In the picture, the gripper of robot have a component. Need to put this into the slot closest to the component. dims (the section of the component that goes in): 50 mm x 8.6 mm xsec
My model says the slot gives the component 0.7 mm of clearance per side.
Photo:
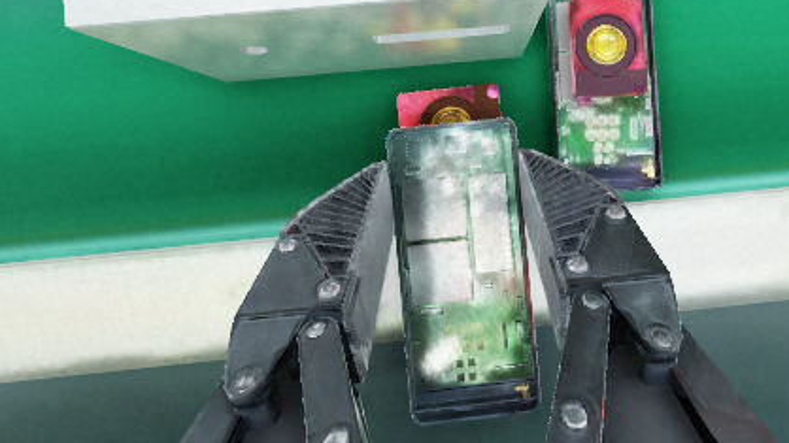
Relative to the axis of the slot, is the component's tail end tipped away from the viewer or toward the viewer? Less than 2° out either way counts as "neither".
neither
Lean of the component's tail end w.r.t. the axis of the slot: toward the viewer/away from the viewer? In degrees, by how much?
away, 1°
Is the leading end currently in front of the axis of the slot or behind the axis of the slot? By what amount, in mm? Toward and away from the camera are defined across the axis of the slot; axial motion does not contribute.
Hard to tell from this view: probably between 2.0 mm behind and 12.0 mm behind. A closer look or another angle would help.
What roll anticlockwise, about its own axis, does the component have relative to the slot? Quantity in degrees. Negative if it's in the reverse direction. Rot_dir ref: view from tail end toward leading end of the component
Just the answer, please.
0
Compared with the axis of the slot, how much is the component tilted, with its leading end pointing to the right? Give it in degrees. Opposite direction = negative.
-1
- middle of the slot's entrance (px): [442, 34]
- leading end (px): [450, 123]
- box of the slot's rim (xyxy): [371, 24, 510, 43]
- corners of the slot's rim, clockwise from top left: [371, 36], [510, 24], [508, 32], [377, 43]
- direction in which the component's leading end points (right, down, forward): [-0.10, -0.99, 0.00]
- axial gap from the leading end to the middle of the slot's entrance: 33.8 mm
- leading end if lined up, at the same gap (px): [450, 122]
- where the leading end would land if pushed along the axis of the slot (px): [442, 37]
